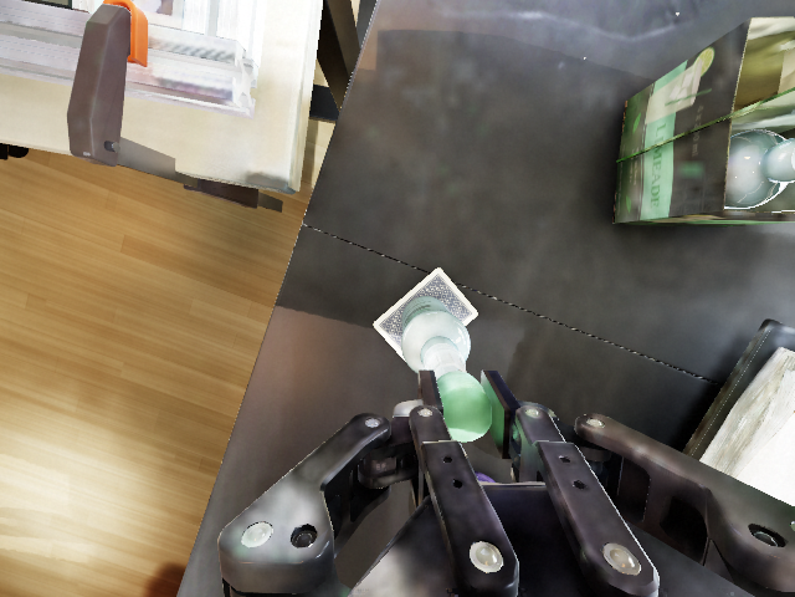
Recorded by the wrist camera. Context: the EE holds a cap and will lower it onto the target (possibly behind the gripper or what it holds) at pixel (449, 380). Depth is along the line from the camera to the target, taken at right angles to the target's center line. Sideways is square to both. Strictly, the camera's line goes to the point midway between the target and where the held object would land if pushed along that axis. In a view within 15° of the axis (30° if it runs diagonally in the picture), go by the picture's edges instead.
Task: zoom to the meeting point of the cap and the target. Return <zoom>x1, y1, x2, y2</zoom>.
<zoom>400, 310, 530, 440</zoom>
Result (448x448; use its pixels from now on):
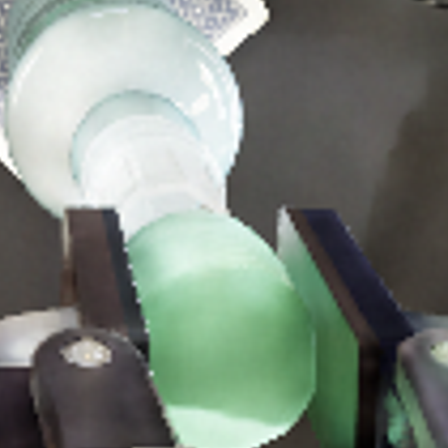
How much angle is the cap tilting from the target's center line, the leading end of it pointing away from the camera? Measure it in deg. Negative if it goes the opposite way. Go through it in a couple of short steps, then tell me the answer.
If it were straight, the cap would be seen about 26° from end-on
It's seen about 23° from end-on
Its rear end leans 26 - 23 = 3° closer to the camera, so its leading end points farther from the camera
Final answer: 3
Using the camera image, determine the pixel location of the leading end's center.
(192, 293)
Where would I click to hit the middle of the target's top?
(170, 243)
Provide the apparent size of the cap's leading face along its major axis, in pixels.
173
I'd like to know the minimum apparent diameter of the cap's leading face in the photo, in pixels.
166
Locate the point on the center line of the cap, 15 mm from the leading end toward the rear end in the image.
(211, 337)
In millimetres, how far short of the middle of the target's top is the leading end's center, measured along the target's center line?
14.3 mm
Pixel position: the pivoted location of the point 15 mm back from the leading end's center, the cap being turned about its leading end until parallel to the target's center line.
(211, 342)
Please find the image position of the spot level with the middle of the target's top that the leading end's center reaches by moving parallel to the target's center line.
(176, 253)
